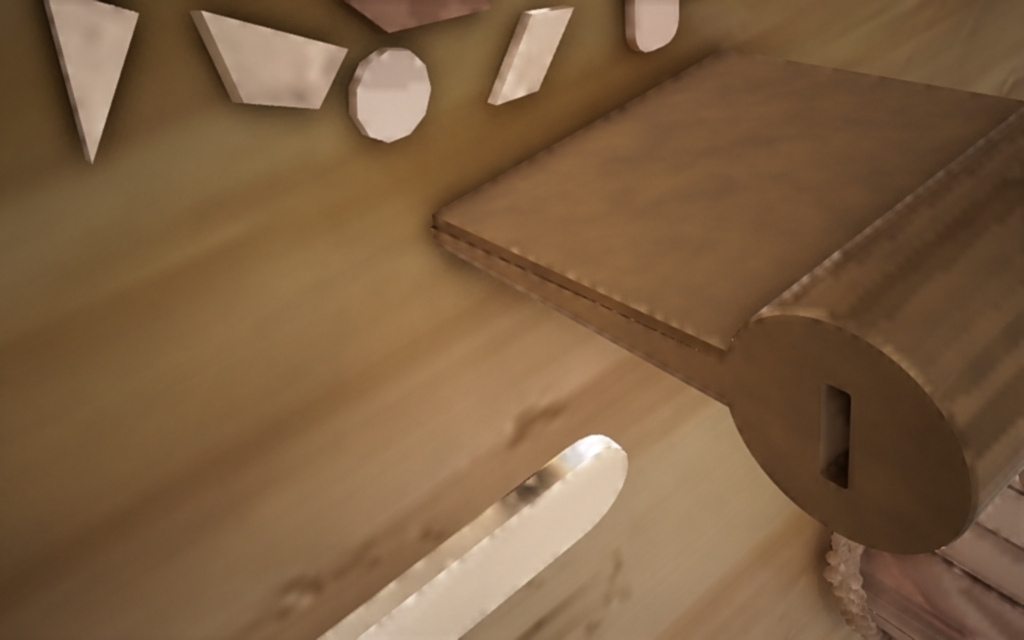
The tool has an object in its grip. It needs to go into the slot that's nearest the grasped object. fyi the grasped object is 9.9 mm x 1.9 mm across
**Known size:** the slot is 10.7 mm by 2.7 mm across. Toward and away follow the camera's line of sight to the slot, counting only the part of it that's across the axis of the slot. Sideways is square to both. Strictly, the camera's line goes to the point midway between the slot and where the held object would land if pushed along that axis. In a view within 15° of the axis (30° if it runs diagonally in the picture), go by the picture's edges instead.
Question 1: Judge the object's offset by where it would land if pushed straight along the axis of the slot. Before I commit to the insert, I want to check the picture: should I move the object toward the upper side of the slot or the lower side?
Move it toward the lower side in the picture.

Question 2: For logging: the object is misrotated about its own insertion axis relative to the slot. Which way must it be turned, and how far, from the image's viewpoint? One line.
counterclockwise 10 degrees

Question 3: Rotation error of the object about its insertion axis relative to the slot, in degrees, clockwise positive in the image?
+10

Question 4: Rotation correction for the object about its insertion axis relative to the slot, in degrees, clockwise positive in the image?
-10

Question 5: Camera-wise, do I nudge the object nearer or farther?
nearer

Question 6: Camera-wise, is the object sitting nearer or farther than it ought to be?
farther

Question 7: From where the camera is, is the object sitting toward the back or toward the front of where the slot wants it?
back
